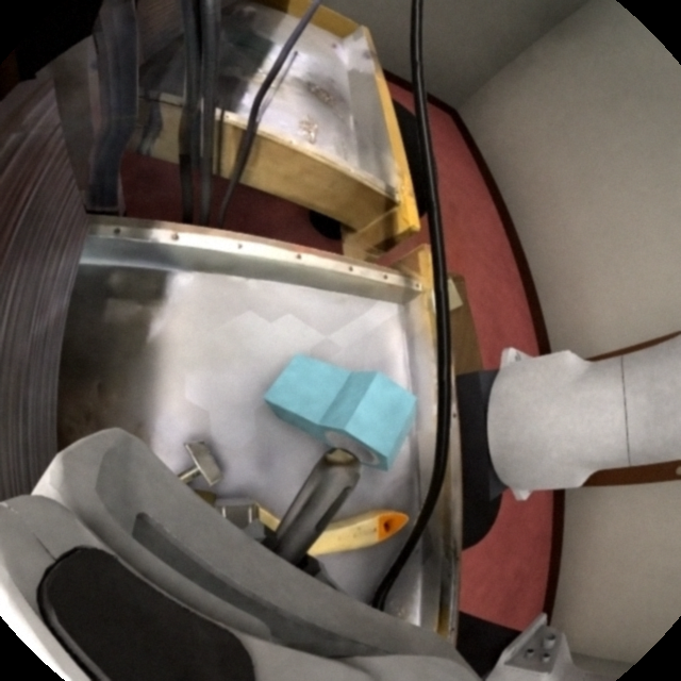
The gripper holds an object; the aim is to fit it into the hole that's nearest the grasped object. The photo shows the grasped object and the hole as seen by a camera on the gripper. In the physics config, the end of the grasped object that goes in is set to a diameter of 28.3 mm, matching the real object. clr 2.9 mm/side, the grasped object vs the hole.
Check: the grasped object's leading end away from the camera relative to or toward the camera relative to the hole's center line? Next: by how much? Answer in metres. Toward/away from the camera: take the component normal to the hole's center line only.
Unclear from this view: somewhere between 0.0070 m toward and 0.0050 m away. I'd look again from closer, or from another side.
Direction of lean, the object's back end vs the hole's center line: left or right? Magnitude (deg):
Left, 1.1°
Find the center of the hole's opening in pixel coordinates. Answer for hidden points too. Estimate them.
(351, 448)
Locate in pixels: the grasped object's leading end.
(349, 452)
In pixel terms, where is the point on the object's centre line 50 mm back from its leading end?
(306, 519)
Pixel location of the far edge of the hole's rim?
(348, 454)
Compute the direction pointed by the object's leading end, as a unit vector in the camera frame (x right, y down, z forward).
[0.51, -0.69, 0.50]
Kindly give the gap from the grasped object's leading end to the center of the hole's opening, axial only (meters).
0.0039 m
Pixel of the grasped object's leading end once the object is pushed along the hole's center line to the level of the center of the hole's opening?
(353, 447)
